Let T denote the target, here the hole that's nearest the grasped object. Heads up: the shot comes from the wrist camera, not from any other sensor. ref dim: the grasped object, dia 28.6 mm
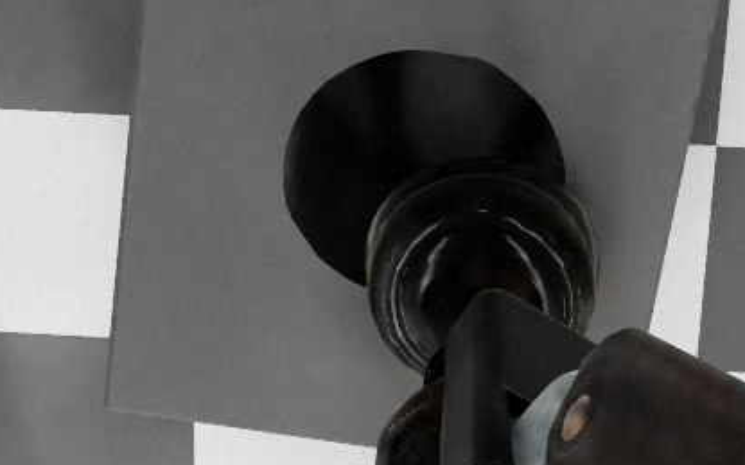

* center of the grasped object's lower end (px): (483, 257)
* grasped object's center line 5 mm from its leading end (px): (482, 279)
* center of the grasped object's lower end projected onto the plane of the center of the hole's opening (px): (484, 242)
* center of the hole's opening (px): (424, 178)
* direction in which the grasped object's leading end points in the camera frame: [0.06, -0.38, 0.92]
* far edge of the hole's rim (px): (417, 302)
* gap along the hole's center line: 4 mm
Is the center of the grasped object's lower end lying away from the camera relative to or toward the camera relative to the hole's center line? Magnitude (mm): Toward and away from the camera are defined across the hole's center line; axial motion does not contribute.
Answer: 8 mm away
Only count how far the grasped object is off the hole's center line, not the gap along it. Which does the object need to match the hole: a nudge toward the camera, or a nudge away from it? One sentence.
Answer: It needs a nudge toward the camera.
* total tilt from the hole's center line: 0°
